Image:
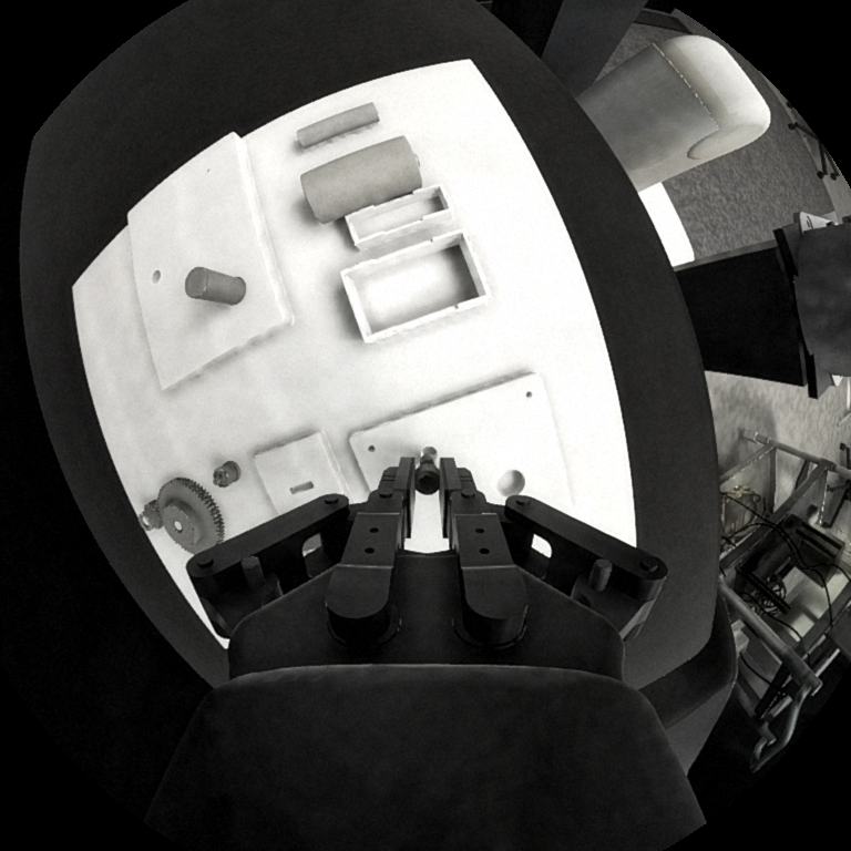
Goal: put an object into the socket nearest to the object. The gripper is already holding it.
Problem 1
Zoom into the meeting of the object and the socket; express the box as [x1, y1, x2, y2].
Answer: [370, 380, 490, 500]
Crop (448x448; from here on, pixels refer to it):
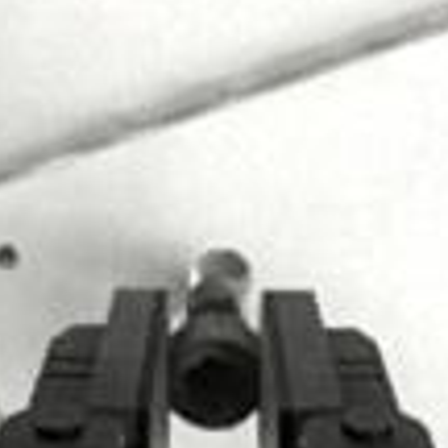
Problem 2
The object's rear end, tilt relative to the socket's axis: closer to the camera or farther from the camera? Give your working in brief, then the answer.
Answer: If it were straight, the object would be seen about 18° from end-on
It's seen about 21° from end-on
Its rear end leans 21 - 18 = 3° farther from the camera, so its leading end points closer to the camera
Answer: farther
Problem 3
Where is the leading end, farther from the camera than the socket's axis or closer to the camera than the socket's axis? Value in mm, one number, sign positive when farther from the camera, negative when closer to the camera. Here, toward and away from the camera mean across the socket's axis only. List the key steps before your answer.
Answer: Leading end at [218, 300], socket at [221, 277]
Gap along the axis ≈ 5.9 mm
Pushed straight in, it lands at [218, 287]
Its miss has a component of 10.3 px farther from the camera
Scale that way ≈ 6.54 px/mm
Offset = 10.3 / 6.54 = 1.6 mm
Answer: 1.6
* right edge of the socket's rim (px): [252, 279]
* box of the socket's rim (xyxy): [190, 248, 252, 306]
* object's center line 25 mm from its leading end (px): [214, 374]
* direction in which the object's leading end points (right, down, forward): [0.03, -0.27, 0.96]
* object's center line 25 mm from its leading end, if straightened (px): [214, 365]
